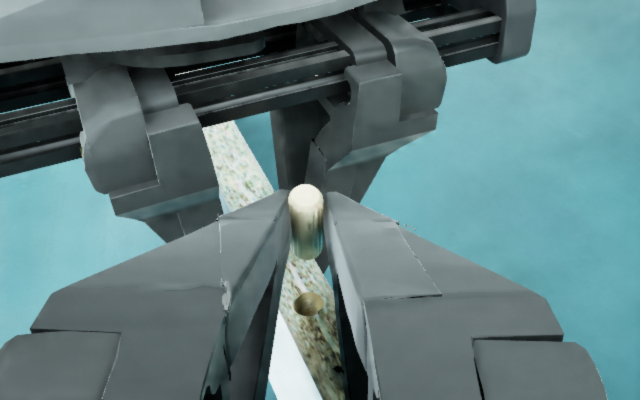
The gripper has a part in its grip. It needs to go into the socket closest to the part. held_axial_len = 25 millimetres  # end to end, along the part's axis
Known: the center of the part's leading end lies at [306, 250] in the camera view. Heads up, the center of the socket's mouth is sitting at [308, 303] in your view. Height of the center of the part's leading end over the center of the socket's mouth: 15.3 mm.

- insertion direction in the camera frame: [0.02, 0.76, 0.65]
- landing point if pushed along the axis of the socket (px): [308, 291]
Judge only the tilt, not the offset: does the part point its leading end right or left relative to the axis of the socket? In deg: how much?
1 degree left
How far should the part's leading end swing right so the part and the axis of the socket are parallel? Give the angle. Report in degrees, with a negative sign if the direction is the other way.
1
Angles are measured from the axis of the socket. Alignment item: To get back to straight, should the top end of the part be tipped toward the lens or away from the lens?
The top end should be tipped 15° away from the lens.
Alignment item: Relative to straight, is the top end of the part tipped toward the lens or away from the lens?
The top end is tipped 15° toward the lens.
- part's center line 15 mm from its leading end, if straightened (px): [304, 205]
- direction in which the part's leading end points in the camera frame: [-0.01, 0.57, 0.82]
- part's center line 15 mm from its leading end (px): [306, 217]
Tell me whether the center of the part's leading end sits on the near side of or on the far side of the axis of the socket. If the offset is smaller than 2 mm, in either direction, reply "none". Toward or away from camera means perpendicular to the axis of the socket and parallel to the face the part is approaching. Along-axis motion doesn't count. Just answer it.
far side
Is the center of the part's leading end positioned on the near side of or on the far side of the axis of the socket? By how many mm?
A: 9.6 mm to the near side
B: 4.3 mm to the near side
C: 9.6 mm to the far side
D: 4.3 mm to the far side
D
